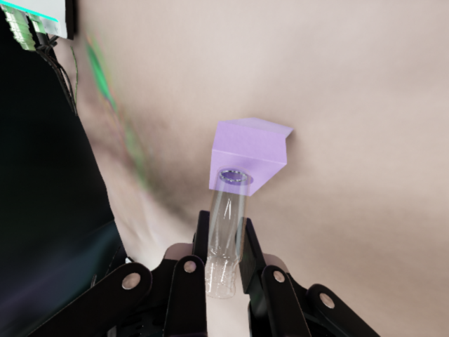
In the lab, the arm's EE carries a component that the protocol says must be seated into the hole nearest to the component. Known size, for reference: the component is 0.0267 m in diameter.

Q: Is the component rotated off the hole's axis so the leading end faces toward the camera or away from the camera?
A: toward

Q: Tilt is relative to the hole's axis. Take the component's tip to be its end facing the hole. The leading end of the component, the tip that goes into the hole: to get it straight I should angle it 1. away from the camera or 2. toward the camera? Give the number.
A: 1

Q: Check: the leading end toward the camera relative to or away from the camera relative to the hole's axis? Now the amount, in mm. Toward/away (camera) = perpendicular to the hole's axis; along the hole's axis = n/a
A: Can't tell exactly from this view: somewhere between 24.0 mm toward and 14.0 mm toward. A closer look or another angle would help.

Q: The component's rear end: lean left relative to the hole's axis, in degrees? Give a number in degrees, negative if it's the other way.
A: 2.0

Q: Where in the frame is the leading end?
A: (234, 171)

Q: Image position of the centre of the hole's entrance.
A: (236, 179)

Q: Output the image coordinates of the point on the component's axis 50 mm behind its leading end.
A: (222, 242)

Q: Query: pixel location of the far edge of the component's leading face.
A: (233, 177)

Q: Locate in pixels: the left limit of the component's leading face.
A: (218, 169)

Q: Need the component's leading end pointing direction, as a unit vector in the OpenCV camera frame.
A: [0.18, -0.91, 0.38]

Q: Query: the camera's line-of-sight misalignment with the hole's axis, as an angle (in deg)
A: 66.9 deg

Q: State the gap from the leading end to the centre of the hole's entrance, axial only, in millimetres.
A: 1.2 mm

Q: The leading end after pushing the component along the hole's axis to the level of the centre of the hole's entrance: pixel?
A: (234, 170)

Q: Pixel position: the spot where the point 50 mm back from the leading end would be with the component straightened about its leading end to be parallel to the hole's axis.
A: (225, 243)

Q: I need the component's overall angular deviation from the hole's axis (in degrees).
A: 4.6 deg
